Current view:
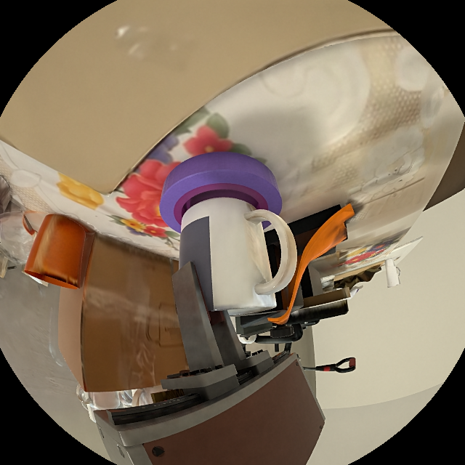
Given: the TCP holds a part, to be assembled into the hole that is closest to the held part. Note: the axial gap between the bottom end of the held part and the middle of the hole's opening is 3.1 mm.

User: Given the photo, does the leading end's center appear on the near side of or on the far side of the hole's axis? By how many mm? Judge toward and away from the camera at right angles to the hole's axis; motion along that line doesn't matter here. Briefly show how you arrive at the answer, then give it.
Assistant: Leading end at (220, 220), hole at (221, 215)
Gap along the axis ≈ 3.1 mm
Pushed straight in, it lands at (220, 217)
Its miss has a component of 2.0 px to the far side
Scale that way ≈ 0.51 px/mm
Offset = 2.0 / 0.51 = 3.9 mm
=> Far side, 3.9 mm
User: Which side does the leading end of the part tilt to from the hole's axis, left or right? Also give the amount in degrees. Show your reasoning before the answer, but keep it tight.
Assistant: Leading end at (220, 220)
50 mm back along its center line: (224, 265)
If it were straight, that would be at (223, 266)
The difference has a component of 1.2 px right
At about 1.09 px/mm, that's 1.2 / 1.09 = 1.1 mm
Its tail end leans asin(1.1 / 50) = 1° that way, so its leading end points left
=> Left, 1°
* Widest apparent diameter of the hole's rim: 79 px
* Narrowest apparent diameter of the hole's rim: 44 px
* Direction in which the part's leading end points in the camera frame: [-0.09, -0.87, 0.49]
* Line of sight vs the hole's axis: 57°
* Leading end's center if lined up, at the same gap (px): (221, 218)
